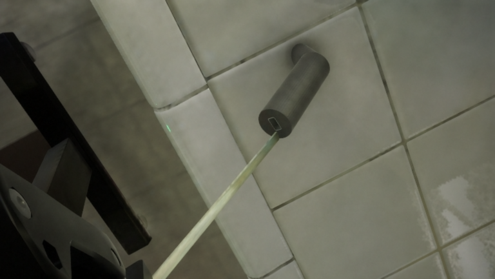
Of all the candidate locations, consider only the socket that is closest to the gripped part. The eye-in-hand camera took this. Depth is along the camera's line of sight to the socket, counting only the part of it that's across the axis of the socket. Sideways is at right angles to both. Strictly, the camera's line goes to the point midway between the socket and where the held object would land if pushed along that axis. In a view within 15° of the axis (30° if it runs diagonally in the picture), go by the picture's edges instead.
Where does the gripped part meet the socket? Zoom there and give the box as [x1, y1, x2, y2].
[200, 70, 300, 170]
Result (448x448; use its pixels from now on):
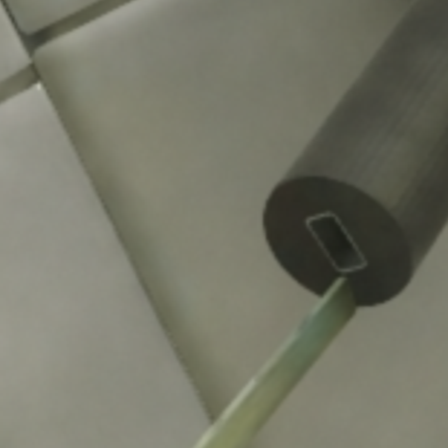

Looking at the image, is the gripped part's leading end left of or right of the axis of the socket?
Right

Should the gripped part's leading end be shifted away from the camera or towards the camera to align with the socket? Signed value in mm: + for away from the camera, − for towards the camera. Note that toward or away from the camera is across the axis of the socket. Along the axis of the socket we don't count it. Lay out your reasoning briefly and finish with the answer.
Leading end at (347,294), socket at (336,242)
Gap along the axis ≈ 1.4 mm
Pushed straight in, it lands at (352,287)
Its miss has a component of 28.2 px away from the camera
Scale that way ≈ 5.68 px/mm
Offset = 28.2 / 5.68 = 5.0 mm
Answer: -5.0

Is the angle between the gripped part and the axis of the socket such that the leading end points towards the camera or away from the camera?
Away

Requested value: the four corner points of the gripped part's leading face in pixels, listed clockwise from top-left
(338,276), (347,276), (357,312), (347,312)
